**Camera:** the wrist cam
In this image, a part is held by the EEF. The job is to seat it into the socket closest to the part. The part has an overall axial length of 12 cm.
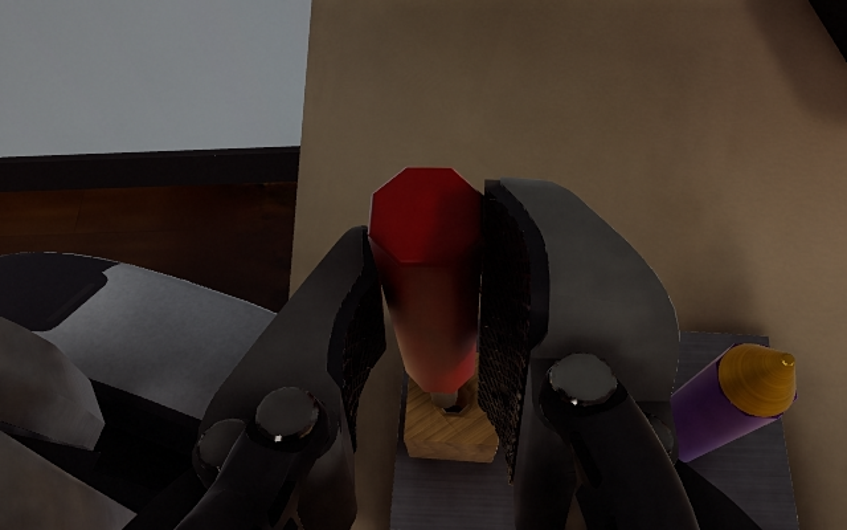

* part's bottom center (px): (444, 395)
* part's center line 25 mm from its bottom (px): (442, 375)
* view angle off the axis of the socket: 14 deg
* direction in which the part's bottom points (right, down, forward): [0.05, 0.42, 0.91]
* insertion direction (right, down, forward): [0.04, 0.43, 0.90]
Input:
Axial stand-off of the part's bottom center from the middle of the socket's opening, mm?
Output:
Hard to tell when looking along the axis: about 0 to 12 mm. A look from the side would settle it.
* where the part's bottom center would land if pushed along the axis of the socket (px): (444, 397)
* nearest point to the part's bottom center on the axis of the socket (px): (453, 394)
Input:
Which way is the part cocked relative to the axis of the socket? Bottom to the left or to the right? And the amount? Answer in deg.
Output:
1 deg right
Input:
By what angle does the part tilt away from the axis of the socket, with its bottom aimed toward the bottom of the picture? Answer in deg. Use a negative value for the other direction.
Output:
-1
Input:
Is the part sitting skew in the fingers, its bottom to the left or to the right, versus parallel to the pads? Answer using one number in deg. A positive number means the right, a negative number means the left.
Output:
+1
